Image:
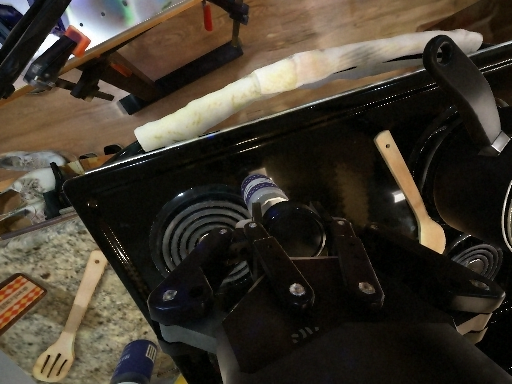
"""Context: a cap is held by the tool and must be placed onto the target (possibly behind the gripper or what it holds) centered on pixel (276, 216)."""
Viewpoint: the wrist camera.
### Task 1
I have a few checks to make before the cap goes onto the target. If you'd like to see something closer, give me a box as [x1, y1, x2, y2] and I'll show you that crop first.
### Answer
[240, 150, 360, 270]
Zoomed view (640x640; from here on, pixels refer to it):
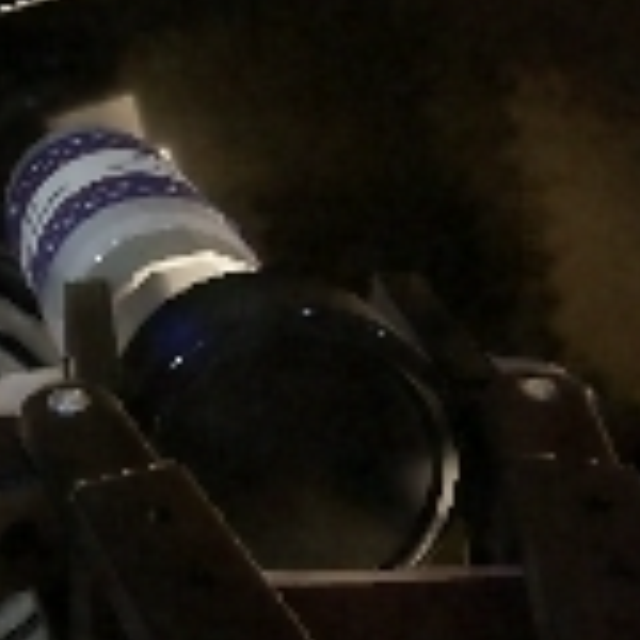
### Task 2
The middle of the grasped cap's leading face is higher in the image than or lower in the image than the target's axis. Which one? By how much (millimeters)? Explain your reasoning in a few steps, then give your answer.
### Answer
Leading end at (258, 412), target at (192, 357)
Gap along the axis ≈ 33.8 mm
Pushed straight on, it lands at (194, 327)
Its miss has a component of 29.2 px up in the image
Scale that way ≈ 5.23 px/mm
Offset = 29.2 / 5.23 = 5.6 mm
Answer: Higher, 5.6 mm
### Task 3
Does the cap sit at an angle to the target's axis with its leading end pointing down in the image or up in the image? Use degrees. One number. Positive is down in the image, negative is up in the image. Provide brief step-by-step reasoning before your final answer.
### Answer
Leading end at (258, 412)
20 mm back along its center line: (289, 473)
If it were straight, that would be at (310, 481)
The difference has a component of 9.4 px up in the image
At about 6.99 px/mm, that's 9.4 / 6.99 = 1.3 mm
Its tail end leans asin(1.3 / 20) = 4° that way, so its leading end points down in the image
Answer: +4
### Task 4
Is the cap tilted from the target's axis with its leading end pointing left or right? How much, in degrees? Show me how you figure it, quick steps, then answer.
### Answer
Leading end at (258, 412)
20 mm back along its center line: (289, 473)
If it were straight, that would be at (310, 481)
The difference has a component of 21.1 px left
At about 7.44 px/mm, that's 21.1 / 7.44 = 2.8 mm
Its tail end leans asin(2.8 / 20) = 8° that way, so its leading end points right
Answer: Right, 8°
